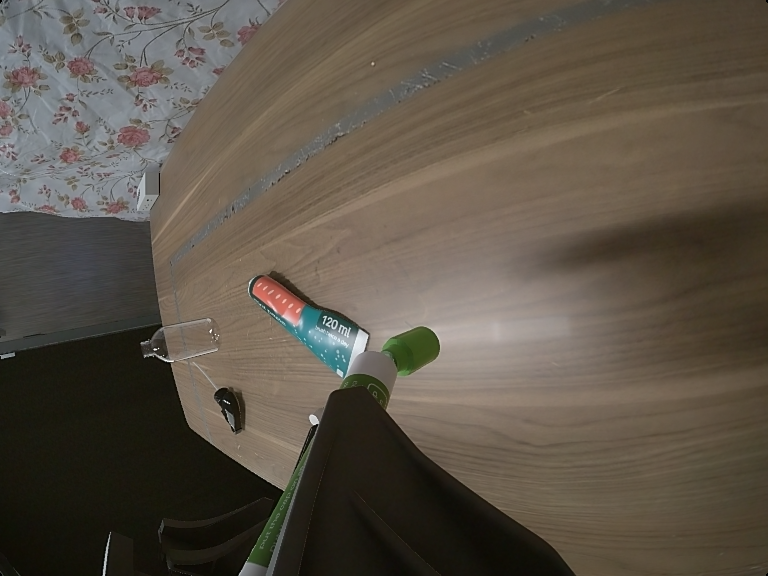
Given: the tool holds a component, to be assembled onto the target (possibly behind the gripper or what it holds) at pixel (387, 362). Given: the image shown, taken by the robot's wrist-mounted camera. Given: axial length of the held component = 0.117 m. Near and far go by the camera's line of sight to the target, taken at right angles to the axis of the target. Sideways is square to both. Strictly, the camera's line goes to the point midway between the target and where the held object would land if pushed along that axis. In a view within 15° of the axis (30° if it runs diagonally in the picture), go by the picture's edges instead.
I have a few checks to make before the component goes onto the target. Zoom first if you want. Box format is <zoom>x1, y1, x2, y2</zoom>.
<zoom>320, 320, 420, 420</zoom>
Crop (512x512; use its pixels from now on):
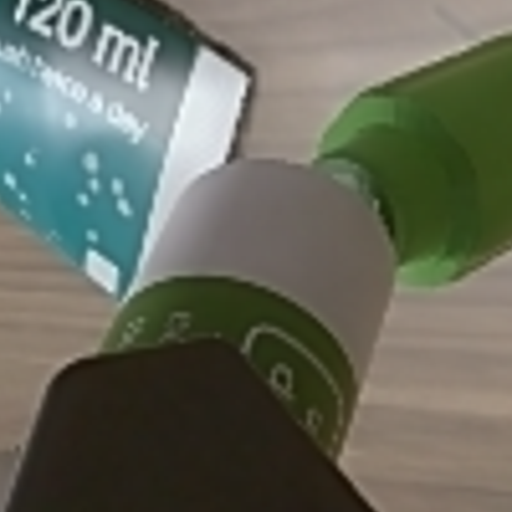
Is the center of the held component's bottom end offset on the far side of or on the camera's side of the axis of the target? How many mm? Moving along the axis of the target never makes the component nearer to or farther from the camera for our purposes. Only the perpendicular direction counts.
camera's side, 0.1 mm
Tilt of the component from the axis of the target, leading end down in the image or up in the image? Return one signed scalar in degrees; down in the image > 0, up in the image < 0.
-26
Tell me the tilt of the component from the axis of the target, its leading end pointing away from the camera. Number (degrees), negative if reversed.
12
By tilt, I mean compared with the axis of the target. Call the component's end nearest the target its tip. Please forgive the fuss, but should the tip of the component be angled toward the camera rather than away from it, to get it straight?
Yes
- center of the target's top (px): (345, 217)
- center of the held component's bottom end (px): (283, 249)
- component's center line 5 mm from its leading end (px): (265, 291)
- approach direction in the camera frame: [0.62, -0.12, 0.78]
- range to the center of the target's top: 13.1 cm
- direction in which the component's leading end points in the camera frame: [0.23, -0.41, 0.88]
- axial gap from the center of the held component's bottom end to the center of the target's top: 7.7 mm
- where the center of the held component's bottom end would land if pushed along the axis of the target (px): (347, 218)
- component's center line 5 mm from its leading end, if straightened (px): (238, 270)
